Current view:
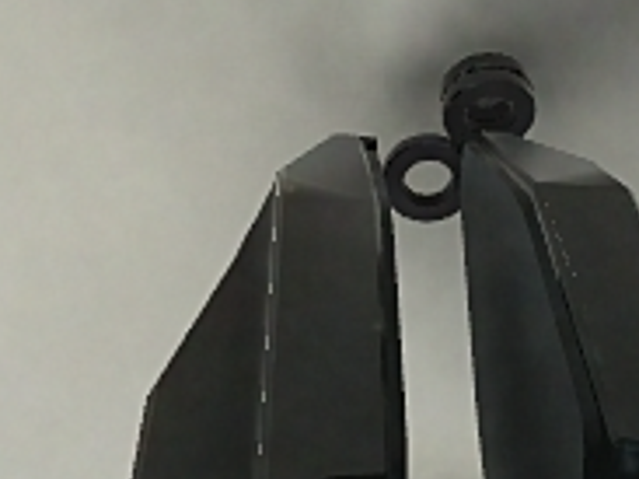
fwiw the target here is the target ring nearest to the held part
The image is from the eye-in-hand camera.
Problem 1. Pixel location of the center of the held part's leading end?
[427, 173]

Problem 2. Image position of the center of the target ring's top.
[489, 117]

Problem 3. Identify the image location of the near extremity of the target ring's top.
[484, 81]

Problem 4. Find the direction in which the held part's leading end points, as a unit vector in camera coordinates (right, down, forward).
[0.01, -0.45, 0.89]

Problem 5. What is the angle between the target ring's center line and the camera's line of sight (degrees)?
41°

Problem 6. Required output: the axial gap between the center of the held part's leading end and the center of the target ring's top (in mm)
2.3 mm

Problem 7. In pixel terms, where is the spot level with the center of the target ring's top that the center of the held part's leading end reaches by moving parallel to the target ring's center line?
[425, 157]

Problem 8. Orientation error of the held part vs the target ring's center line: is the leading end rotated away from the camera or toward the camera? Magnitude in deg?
away, 14°

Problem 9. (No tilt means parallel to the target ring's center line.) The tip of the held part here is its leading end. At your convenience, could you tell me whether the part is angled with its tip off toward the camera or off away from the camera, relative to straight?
Away

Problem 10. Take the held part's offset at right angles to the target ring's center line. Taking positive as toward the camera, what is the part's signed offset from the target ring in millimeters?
-4.1 mm

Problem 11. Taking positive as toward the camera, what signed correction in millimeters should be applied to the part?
+4.1 mm
